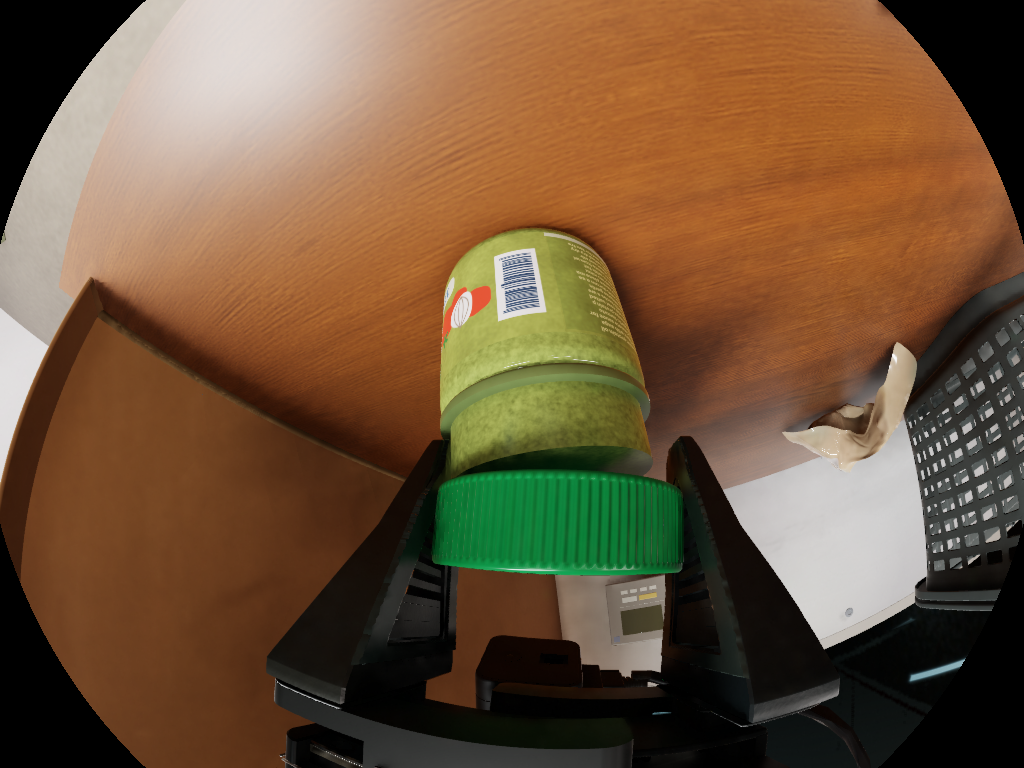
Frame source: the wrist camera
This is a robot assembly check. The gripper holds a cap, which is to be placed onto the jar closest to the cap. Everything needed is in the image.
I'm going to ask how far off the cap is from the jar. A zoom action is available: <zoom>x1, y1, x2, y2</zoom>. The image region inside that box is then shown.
<zoom>270, 300, 710, 740</zoom>
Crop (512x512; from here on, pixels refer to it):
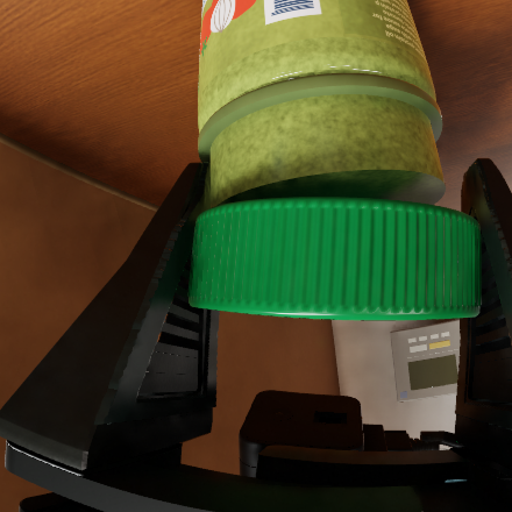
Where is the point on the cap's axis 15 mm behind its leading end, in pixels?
(334, 298)
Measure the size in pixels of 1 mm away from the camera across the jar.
1.0
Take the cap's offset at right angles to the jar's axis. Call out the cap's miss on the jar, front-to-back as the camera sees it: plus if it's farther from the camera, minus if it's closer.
-4.2 mm
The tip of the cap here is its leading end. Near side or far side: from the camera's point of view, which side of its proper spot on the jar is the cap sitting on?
Near side
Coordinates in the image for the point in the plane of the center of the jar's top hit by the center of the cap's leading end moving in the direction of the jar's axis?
(334, 208)
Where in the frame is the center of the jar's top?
(329, 213)
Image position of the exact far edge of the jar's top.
(332, 237)
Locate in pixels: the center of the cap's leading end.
(337, 236)
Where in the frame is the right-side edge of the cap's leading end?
(474, 234)
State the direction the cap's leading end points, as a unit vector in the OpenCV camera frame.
[0.08, -0.87, 0.49]
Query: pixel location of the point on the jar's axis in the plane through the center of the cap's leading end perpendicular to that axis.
(332, 240)
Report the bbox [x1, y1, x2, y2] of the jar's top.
[210, 169, 447, 239]
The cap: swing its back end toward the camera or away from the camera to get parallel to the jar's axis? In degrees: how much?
0 deg
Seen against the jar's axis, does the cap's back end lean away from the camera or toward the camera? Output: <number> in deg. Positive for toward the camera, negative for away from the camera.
0
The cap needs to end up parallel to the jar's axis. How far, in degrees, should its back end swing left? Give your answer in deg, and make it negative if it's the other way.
-9
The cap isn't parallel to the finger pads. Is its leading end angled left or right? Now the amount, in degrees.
Right, 1 deg
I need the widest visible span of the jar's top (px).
239 px
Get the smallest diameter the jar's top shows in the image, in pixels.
64 px
